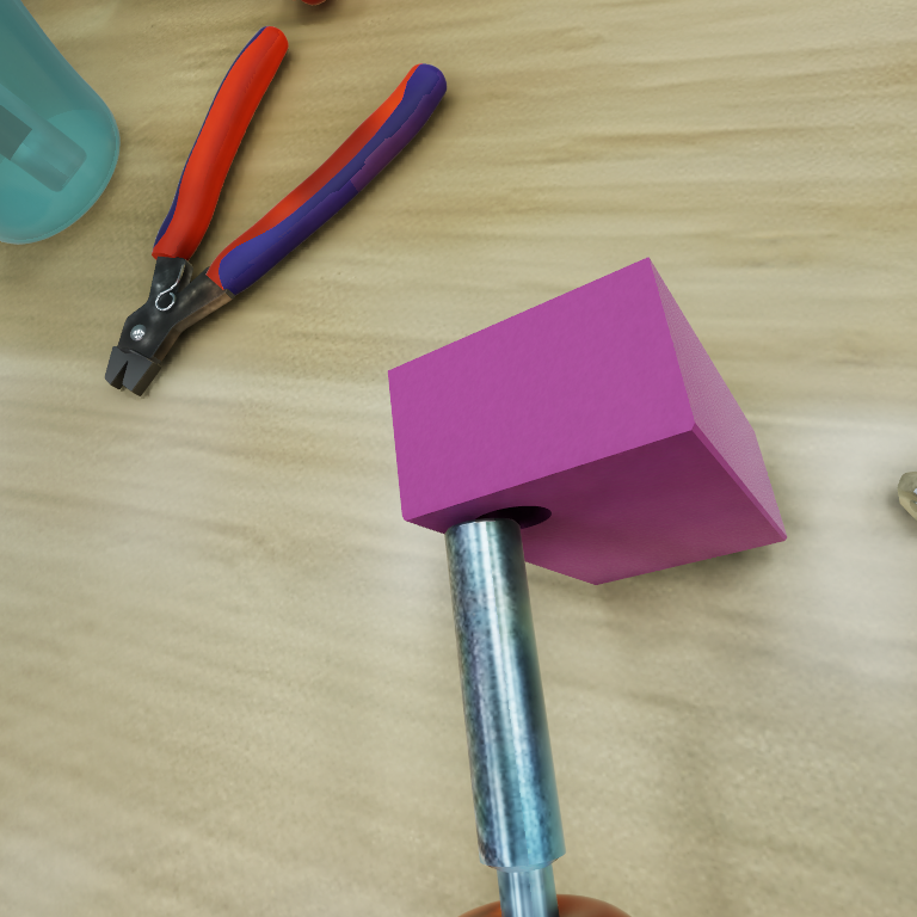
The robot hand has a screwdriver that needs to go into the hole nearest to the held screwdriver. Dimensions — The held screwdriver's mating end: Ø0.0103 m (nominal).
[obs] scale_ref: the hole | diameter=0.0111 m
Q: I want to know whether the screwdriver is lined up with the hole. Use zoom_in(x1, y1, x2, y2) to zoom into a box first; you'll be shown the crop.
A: zoom_in(320, 470, 710, 860)
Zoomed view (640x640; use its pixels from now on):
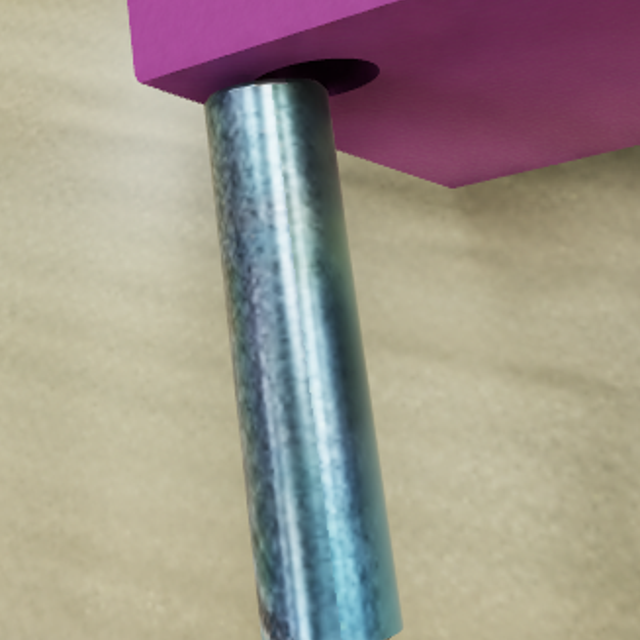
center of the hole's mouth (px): [314, 80]
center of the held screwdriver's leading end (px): [264, 92]
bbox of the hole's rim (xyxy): [248, 58, 379, 101]
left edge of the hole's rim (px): [248, 90]
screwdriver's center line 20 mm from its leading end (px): [296, 343]
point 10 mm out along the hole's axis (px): [332, 198]
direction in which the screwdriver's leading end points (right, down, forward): [-0.11, -0.94, 0.31]
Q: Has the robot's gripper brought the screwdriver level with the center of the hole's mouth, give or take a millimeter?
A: yes
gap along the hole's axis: 0.9 mm
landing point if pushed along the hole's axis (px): [263, 82]
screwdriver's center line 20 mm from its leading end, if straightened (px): [300, 342]
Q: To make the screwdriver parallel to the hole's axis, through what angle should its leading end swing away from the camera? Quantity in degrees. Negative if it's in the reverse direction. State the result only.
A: 4
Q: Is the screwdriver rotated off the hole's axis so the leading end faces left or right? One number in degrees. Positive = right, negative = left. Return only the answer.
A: 1
